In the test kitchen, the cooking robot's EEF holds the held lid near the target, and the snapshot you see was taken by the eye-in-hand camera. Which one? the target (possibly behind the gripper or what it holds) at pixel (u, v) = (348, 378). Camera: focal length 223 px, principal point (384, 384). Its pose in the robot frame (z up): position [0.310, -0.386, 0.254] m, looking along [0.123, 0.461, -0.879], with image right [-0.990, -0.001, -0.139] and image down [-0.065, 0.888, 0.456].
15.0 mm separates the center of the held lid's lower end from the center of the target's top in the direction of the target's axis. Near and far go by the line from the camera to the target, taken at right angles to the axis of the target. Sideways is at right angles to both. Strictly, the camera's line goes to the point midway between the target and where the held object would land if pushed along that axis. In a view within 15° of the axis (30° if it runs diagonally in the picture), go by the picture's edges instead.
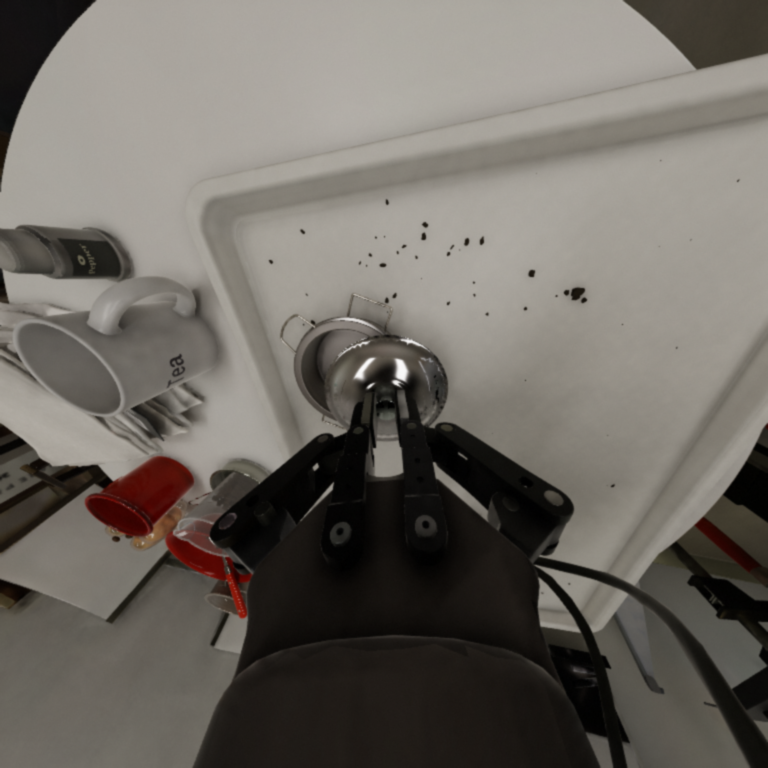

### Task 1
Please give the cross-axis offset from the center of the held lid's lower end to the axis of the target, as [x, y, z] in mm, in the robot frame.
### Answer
[35.0, -4.4, 0.0]
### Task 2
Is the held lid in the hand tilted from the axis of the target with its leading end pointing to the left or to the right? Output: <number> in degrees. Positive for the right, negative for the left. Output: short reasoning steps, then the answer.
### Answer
Leading end at (386, 394)
20 mm back along its center line: (386, 409)
If it were straight, that would be at (382, 408)
The difference has a component of 3.7 px to the right
At about 1.4 px/mm, that's 3.7 / 1.4 = 2.6 mm
Its back end leans asin(2.6 / 20) = 7° that way, so its leading end points to the left
Final answer: -7
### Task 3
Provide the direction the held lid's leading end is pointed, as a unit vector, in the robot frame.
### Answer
[0.14, -0.02, -0.99]
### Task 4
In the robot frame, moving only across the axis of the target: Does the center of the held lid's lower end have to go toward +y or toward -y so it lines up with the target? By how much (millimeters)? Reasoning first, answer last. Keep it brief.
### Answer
Move to the right ≈ -33.9 mm, along [-0.92, 0.39, 0.00]
Move away from the viewer ≈ 9.7 mm, along [0.39, 0.92, 0.00]
y: -33.9 × 0.39 + 9.7 × 0.92 = -4.3 mm
Final answer: 4.3 mm -y
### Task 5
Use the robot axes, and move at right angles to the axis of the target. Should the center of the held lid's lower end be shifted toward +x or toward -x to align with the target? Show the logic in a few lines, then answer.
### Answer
Move to the right ≈ -33.9 mm, along [-0.92, 0.39, 0.00]
Move away from the viewer ≈ 9.7 mm, along [0.39, 0.92, 0.00]
x: -33.9 × -0.92 + 9.7 × 0.39 = 35.0 mm
Final answer: +x
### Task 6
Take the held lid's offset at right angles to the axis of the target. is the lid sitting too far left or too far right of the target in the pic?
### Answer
too far right
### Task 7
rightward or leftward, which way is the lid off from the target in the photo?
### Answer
rightward
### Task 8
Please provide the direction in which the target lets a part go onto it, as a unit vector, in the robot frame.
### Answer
[0.00, 0.00, -1.00]
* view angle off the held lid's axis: 31°
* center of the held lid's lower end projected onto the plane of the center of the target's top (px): (388, 385)
